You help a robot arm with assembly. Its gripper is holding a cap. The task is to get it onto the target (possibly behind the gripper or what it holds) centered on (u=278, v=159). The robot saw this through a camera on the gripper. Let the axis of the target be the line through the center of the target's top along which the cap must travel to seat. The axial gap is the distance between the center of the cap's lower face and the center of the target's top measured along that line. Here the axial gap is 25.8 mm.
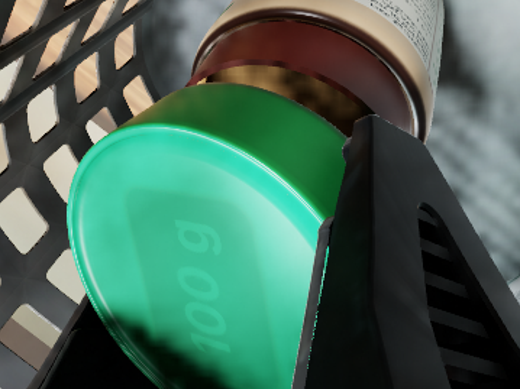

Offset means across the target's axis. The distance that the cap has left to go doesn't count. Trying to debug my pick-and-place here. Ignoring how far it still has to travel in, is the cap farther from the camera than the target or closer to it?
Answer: Closer
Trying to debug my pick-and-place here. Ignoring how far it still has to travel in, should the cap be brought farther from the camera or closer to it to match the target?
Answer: Farther
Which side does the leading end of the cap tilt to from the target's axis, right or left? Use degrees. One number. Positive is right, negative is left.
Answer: 12
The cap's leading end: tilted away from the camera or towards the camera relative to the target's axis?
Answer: away
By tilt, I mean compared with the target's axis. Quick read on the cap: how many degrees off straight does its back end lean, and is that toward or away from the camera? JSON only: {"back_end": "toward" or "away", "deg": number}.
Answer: {"back_end": "toward", "deg": 10}
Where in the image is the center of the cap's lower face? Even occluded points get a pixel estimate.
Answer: (248, 232)
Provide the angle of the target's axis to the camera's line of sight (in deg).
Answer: 46
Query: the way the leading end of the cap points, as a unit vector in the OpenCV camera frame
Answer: [0.53, -0.31, 0.79]
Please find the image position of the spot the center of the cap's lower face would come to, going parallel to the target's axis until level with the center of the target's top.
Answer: (284, 153)
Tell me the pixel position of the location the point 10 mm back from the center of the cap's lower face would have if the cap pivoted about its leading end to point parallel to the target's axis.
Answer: (231, 271)
